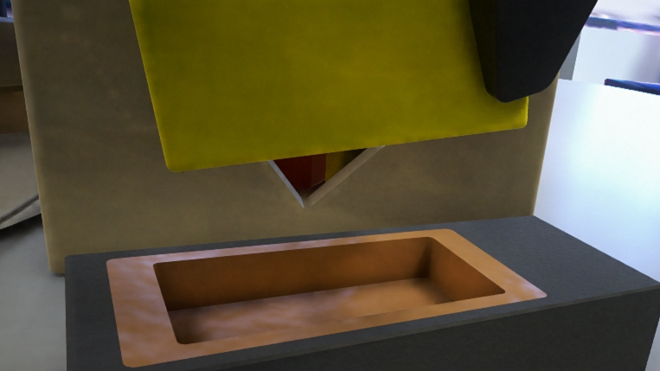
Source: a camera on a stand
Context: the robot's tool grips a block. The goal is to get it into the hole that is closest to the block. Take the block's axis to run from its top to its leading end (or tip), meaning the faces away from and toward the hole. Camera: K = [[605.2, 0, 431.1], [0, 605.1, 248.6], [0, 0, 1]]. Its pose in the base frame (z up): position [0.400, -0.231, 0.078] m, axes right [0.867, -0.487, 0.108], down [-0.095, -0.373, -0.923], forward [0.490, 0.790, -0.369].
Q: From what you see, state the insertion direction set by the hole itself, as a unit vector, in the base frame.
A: [0.00, 0.00, -1.00]

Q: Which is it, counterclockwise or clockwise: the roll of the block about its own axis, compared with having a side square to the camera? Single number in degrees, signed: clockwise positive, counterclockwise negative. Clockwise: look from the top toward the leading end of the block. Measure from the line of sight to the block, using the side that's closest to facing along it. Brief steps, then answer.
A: Across its leading end, its midline runs from [164, 144] to [490, 108]
Square to the camera, that would run from [169, 131] to [504, 118]
So it's rolled about 14° counterclockwise
=> -14

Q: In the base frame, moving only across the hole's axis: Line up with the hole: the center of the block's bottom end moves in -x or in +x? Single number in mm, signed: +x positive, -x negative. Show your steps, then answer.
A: Move right ≈ -0.2 mm, along [0.93, -0.38, 0.00]
Move away from the camera ≈ 0.1 mm, along [0.38, 0.93, 0.00]
x: -0.2 × 0.93 + 0.1 × 0.38 = -0.1 mm
=> -0.1

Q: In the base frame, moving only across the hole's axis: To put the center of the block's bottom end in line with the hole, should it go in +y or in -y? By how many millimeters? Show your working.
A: Move right ≈ -0.2 mm, along [0.93, -0.38, 0.00]
Move away from the camera ≈ 0.1 mm, along [0.38, 0.93, 0.00]
y: -0.2 × -0.38 + 0.1 × 0.93 = 0.2 mm
=> 0.2 mm +y

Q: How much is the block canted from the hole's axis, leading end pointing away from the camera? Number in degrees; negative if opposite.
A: +6

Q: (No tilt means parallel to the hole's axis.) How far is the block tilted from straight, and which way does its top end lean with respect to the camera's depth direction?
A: 6 degrees, top end toward the camera

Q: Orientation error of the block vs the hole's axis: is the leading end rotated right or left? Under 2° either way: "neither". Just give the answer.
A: right

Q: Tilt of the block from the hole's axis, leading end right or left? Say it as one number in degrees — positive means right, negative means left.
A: +7

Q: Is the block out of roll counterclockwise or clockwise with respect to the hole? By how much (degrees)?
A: 6° clockwise

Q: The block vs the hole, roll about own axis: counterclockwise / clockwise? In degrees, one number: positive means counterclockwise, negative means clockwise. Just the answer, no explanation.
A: -6

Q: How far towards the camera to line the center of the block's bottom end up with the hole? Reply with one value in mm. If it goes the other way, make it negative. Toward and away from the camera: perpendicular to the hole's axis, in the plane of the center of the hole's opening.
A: -0.1
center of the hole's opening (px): [333, 278]
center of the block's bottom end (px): [343, 124]
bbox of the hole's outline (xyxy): [152, 236, 508, 346]
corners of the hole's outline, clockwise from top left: [152, 263], [430, 236], [508, 292], [177, 346]
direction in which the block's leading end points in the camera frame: [0.00, 0.88, 0.48]
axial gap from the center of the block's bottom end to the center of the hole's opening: 30.9 mm
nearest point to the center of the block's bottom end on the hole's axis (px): [342, 124]
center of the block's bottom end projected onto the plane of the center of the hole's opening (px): [334, 278]
